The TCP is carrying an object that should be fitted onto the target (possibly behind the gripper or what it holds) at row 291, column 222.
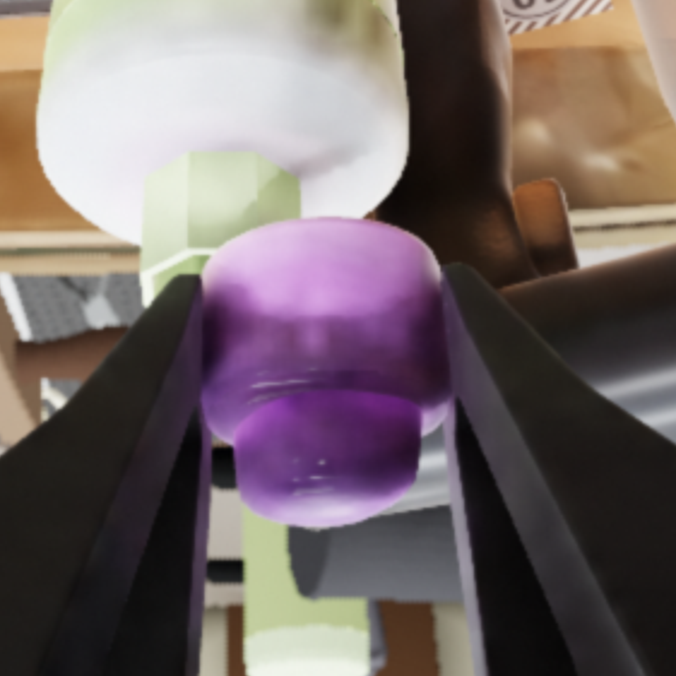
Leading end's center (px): (319, 275)
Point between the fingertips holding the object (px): (323, 311)
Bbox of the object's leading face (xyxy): [199, 211, 439, 328]
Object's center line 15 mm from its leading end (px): (326, 396)
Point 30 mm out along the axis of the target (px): (223, 513)
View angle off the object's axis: 61 degrees
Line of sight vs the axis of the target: 61 degrees

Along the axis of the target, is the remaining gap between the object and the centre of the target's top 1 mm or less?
No
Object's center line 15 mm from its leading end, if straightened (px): (326, 395)
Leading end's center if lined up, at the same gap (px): (222, 335)
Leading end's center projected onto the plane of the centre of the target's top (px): (317, 228)

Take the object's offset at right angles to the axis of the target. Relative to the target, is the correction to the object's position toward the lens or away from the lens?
Away from the lens

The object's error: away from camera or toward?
Toward the camera.

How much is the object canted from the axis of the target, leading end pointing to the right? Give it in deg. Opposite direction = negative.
0

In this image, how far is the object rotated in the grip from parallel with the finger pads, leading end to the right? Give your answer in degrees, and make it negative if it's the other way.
-1

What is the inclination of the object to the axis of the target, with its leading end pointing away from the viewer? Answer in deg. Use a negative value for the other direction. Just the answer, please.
-1
